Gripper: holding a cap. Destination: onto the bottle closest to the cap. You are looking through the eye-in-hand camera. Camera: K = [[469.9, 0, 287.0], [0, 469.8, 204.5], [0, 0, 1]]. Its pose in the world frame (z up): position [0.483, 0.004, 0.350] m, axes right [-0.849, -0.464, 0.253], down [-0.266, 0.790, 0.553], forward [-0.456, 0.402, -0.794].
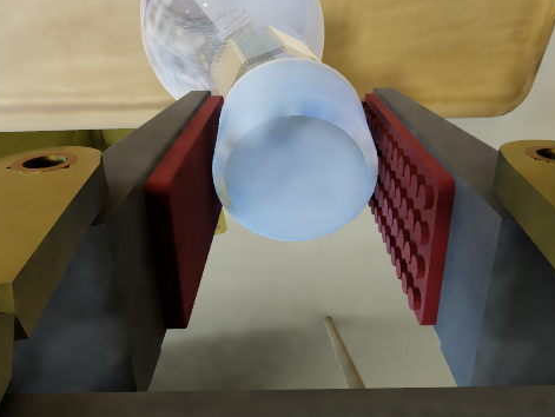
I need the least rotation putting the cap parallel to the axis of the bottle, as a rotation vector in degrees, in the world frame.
[7, -11, 0]
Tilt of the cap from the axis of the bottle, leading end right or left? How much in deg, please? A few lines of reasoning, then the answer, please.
Leading end at (292, 127)
20 mm back along its center line: (295, 174)
If it were straight, that would be at (319, 171)
The difference has a component of 23.5 px left
At about 5.12 px/mm, that's 23.5 / 5.12 = 4.6 mm
Its tail end leans asin(4.6 / 20) = 13° that way, so its leading end points right
=> 13° right
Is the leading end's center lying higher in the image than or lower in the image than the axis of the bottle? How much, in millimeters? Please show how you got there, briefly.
Leading end at (292, 127), bottle at (280, 102)
Gap along the axis ≈ 10.2 mm
Pushed straight on, it lands at (280, 109)
Its miss has a component of 7.2 px down in the image
Scale that way ≈ 3.93 px/mm
Offset = 7.2 / 3.93 = 1.8 mm
=> 1.8 mm lower
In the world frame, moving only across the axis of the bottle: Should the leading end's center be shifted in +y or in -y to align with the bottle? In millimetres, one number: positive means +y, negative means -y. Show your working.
Move right ≈ -0.1 mm, along [-0.88, -0.48, 0.00]
Move down in the image ≈ -1.8 mm, along [-0.48, 0.88, 0.00]
y: -0.1 × -0.48 + -1.8 × 0.88 = -1.5 mm
=> -1.5
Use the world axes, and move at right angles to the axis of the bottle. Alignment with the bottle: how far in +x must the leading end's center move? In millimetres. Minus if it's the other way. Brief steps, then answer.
Move right ≈ -0.1 mm, along [-0.88, -0.48, 0.00]
Move down in the image ≈ -1.8 mm, along [-0.48, 0.88, 0.00]
x: -0.1 × -0.88 + -1.8 × -0.48 = 1.0 mm
=> 1.0
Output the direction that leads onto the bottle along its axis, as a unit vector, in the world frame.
[0.00, 0.00, -1.00]
